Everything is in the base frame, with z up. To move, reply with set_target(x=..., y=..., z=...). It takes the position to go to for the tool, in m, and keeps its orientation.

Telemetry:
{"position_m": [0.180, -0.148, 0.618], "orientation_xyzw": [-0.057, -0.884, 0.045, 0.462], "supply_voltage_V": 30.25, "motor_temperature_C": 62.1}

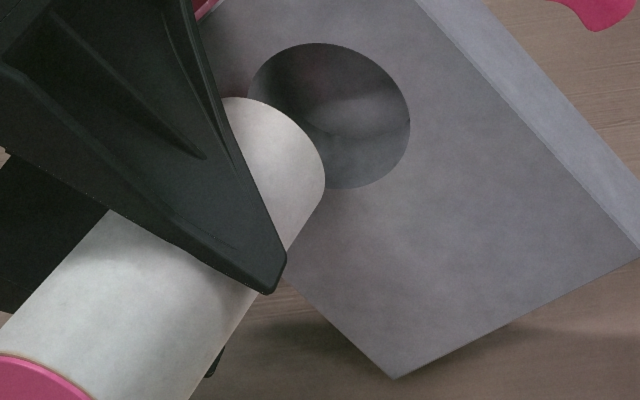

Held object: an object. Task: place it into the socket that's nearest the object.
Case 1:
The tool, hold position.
set_target(x=0.180, y=-0.148, z=0.618)
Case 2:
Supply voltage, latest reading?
30.25 V
